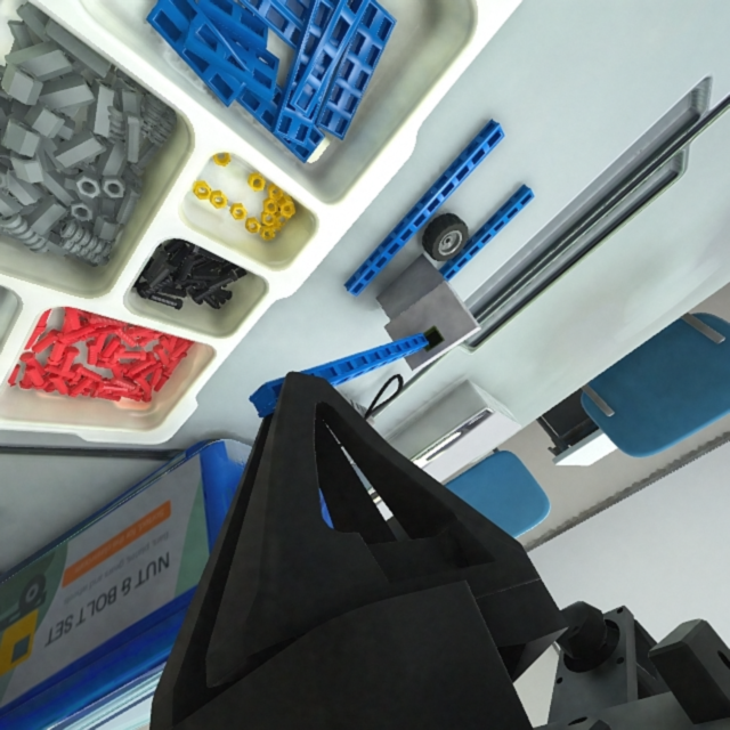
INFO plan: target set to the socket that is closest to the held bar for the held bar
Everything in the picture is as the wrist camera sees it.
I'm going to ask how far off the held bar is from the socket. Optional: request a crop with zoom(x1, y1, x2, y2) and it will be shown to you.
zoom(360, 260, 480, 380)
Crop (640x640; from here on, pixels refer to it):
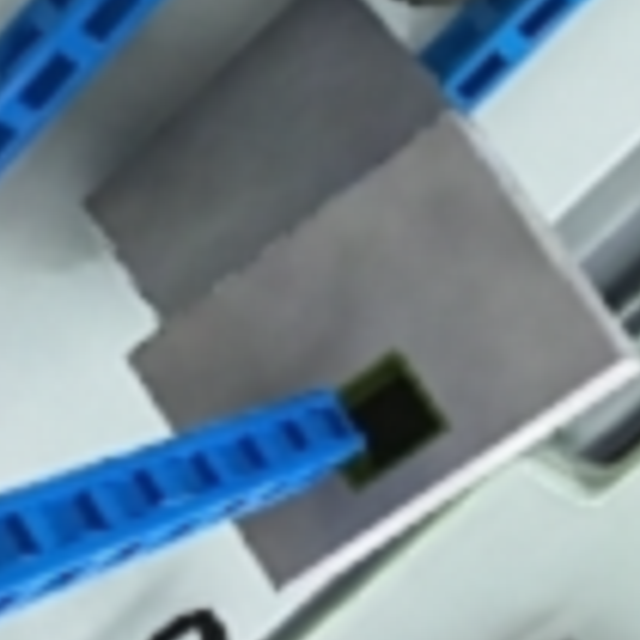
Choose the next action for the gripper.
Tilt the held bar's tail end 7° right and 7° up in the image, pivoting on its leading end. Move the held bar 5.8 mm right and 1.9 mm up in the image. Then guide it straight in.
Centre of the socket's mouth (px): [375, 421]
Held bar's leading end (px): [315, 438]
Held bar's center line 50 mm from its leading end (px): [111, 514]
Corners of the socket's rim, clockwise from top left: [311, 415], [394, 356], [442, 427], [357, 485]
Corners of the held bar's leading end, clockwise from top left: [263, 433], [329, 385], [367, 443], [301, 489]
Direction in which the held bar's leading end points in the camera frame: [0.50, -0.19, 0.84]
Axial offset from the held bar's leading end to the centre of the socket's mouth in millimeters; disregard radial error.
Unclear from nearly end-on: about 0 to 11 mm. A side view would settle it.
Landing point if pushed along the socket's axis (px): [325, 437]
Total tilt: 10°
